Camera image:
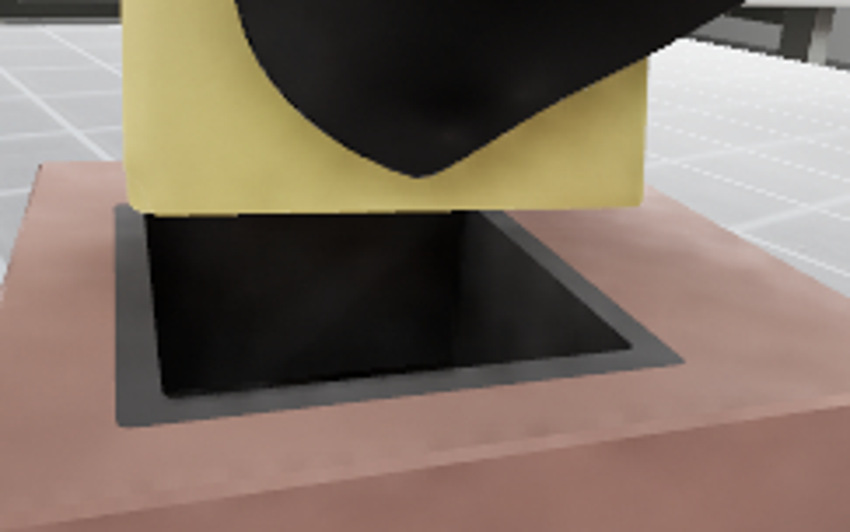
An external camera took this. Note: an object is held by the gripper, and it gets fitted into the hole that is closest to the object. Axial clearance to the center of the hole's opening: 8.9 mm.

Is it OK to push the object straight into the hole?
Not yet. Swing the object's top 3° right and 11° to the near side, pivoting on its bottom. Twist it 8° counterclockwise, as seen from its top. Move the object 1.6 mm to the far side. Then push it straight in.

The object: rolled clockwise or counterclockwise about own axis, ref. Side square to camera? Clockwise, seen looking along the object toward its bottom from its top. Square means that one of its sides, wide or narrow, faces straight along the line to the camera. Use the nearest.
counterclockwise
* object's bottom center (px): [365, 182]
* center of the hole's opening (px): [358, 272]
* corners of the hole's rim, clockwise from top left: [144, 211], [470, 199], [636, 349], [155, 401]
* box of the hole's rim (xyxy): [144, 199, 636, 401]
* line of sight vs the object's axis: 83°
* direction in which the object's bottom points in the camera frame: [-0.01, 1.00, 0.09]
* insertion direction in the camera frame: [-0.08, 0.96, 0.27]
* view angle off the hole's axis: 66°
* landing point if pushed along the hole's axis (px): [359, 279]
